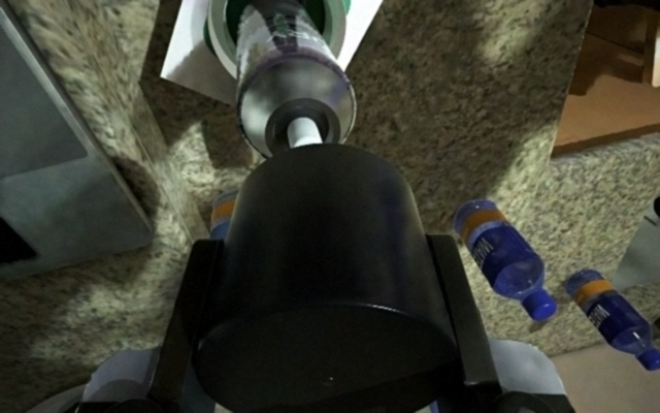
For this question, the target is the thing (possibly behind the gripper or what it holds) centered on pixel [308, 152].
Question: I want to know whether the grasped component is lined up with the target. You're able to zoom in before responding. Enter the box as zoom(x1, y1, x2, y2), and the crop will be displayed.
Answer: zoom(190, 80, 460, 350)
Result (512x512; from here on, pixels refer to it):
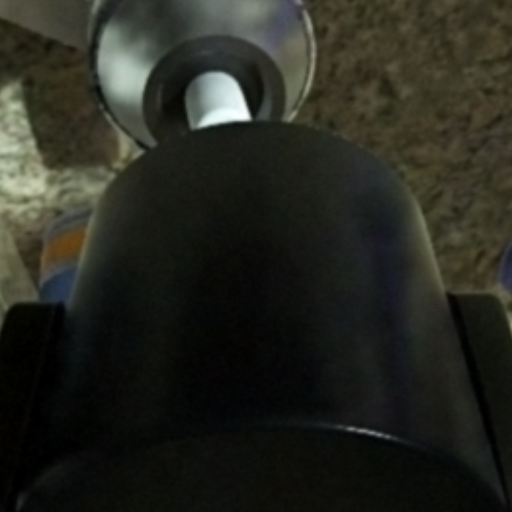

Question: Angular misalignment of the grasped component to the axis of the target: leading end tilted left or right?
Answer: right

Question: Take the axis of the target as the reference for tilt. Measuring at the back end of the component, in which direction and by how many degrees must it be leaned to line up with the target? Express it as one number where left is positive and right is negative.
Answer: -10°
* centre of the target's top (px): (224, 139)
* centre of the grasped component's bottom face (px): (257, 265)
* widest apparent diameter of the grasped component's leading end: 341 px
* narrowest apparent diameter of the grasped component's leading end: 252 px
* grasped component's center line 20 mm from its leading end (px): (258, 368)
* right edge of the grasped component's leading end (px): (427, 239)
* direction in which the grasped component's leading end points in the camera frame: [-0.02, -0.65, 0.76]
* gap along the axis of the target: 38 mm
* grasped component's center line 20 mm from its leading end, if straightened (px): (283, 363)
